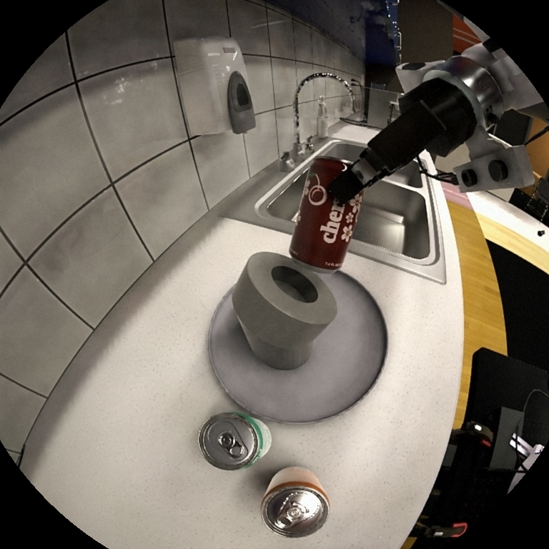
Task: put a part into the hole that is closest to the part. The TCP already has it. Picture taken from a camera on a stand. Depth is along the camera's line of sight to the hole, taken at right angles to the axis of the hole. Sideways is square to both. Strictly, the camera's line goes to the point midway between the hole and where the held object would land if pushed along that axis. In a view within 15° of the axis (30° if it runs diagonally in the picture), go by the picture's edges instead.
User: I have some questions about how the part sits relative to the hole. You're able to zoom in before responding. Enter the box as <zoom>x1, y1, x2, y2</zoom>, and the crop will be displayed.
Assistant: <zoom>180, 140, 430, 390</zoom>
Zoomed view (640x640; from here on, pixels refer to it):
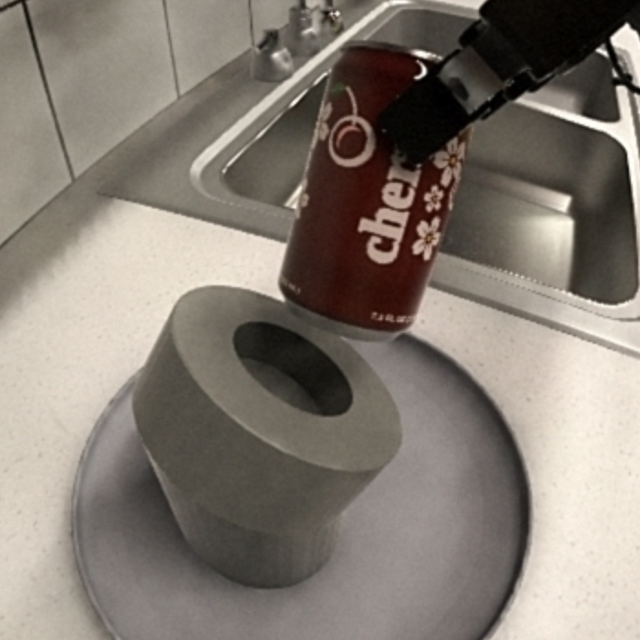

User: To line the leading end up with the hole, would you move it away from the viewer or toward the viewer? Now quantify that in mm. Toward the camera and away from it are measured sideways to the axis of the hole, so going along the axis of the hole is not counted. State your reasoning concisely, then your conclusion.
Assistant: Leading end at (340, 319), hole at (294, 366)
Gap along the axis ≈ 30.0 mm
Pushed straight in, it lands at (302, 373)
Its miss has a component of 1.9 px toward the viewer
Scale that way ≈ 1.09 px/mm
Offset = 1.9 / 1.09 = 1.7 mm
Answer: away, 1.7 mm

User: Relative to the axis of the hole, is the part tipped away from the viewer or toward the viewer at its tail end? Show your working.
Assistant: If it were straight, the part would be seen about 69° from end-on
It's seen about 75° from end-on
Its tail end leans 75 - 69 = 6° away from the viewer, so its leading end points toward the viewer
Answer: away

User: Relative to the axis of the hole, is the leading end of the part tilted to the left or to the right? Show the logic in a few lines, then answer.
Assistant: Leading end at (340, 319)
50 mm back along its center line: (375, 199)
If it were straight, that would be at (410, 217)
The difference has a component of 39.3 px to the left
At about 2.66 px/mm, that's 39.3 / 2.66 = 14.8 mm
Its tail end leans asin(14.8 / 50) = 17° that way, so its leading end points to the right
Answer: right
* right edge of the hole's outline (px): (351, 405)
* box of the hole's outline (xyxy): [233, 321, 352, 416]
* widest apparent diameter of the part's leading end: 117 px
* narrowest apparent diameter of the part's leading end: 32 px
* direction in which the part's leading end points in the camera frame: [-0.23, 0.91, 0.35]
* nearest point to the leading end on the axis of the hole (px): (332, 311)
